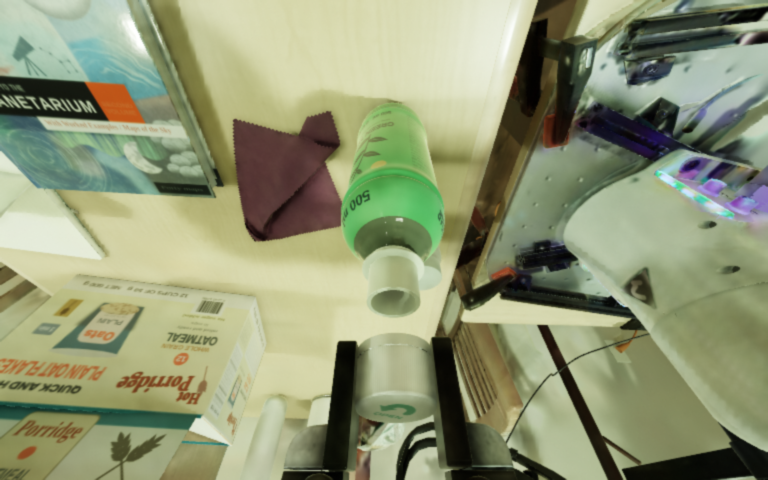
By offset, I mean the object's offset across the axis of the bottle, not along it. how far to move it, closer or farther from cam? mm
closer, 2.4 mm
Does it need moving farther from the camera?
No.
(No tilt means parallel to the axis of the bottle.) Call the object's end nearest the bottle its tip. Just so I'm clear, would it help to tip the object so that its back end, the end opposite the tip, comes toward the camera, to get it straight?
No
